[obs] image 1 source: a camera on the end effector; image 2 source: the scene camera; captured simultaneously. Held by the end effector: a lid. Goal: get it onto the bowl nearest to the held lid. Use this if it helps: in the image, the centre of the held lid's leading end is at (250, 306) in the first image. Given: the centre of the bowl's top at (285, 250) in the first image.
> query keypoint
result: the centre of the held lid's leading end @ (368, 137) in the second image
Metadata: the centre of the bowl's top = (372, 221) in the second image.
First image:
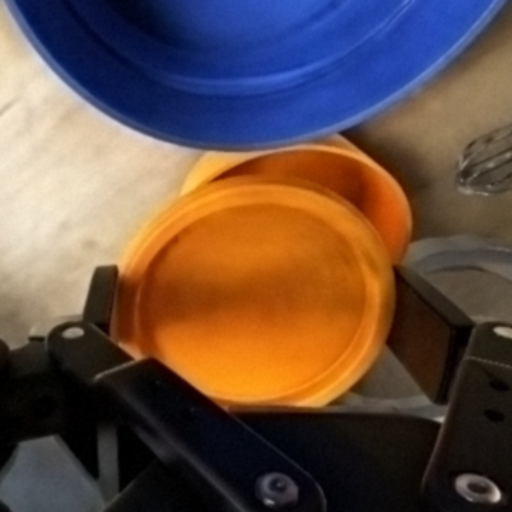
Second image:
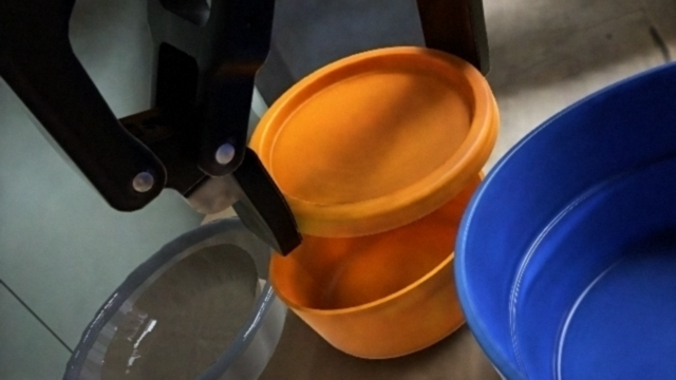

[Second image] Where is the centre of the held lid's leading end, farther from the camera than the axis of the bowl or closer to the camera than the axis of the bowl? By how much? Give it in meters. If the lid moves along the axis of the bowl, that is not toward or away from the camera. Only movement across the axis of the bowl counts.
Farther, 0.0077 m
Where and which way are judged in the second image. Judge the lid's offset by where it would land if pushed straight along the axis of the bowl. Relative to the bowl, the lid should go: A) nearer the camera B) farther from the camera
A
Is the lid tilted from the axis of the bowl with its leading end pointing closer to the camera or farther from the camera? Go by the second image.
Farther
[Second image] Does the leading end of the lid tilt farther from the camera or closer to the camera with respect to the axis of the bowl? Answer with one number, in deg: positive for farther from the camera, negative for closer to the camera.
15
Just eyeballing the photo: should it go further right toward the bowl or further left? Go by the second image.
It should go further left.
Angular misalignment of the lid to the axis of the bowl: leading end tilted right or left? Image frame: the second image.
Left
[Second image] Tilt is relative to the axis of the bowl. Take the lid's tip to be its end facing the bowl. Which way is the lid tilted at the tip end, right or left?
Left
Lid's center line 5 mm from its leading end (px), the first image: (253, 314)
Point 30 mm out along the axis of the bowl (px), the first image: (304, 318)
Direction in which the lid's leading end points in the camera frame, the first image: [0.03, -0.39, 0.92]
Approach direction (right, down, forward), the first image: [0.04, -0.62, 0.78]
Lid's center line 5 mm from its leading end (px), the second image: (364, 125)
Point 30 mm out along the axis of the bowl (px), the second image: (330, 146)
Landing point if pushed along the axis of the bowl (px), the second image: (398, 194)
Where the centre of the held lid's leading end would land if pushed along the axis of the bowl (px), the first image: (241, 255)
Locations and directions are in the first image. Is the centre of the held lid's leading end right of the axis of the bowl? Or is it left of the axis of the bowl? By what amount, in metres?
Left, 0.0137 m
